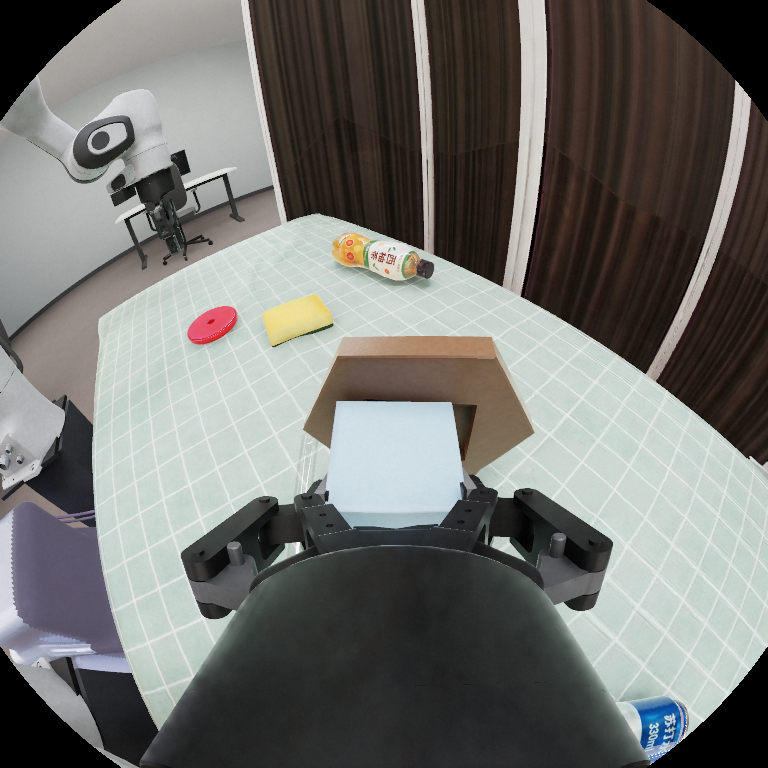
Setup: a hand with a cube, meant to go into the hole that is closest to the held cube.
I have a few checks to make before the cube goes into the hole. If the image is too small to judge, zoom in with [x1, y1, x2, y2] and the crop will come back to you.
[250, 280, 550, 580]
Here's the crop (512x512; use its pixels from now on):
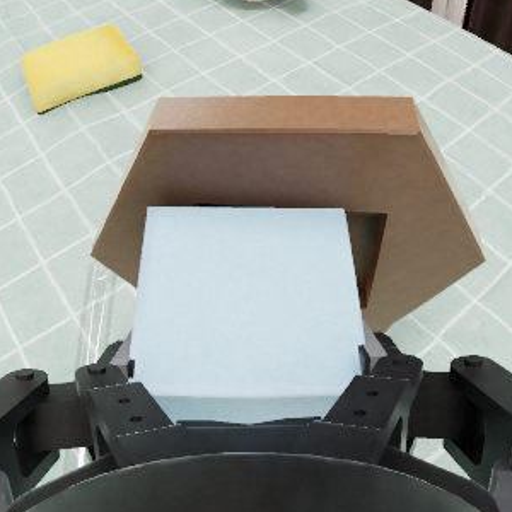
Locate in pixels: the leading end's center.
[245, 264]
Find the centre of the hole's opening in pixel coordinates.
[286, 263]
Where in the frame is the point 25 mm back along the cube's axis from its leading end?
[246, 321]
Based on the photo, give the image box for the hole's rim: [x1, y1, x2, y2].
[182, 203, 389, 308]
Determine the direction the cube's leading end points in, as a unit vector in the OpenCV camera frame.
[0.01, -0.71, 0.71]
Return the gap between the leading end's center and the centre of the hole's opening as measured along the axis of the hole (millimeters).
4.1
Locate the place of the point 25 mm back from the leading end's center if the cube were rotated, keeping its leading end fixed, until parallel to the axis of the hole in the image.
[240, 322]
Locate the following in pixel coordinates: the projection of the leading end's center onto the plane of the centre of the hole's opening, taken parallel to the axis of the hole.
[246, 256]
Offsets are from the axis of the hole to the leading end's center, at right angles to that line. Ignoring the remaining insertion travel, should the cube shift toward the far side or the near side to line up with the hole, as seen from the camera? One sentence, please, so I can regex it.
It should shift toward the far side.
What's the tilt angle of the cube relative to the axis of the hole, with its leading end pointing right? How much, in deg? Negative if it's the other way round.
-5
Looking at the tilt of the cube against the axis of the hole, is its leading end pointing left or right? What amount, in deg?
5° left
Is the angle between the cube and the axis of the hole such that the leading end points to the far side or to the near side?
far side
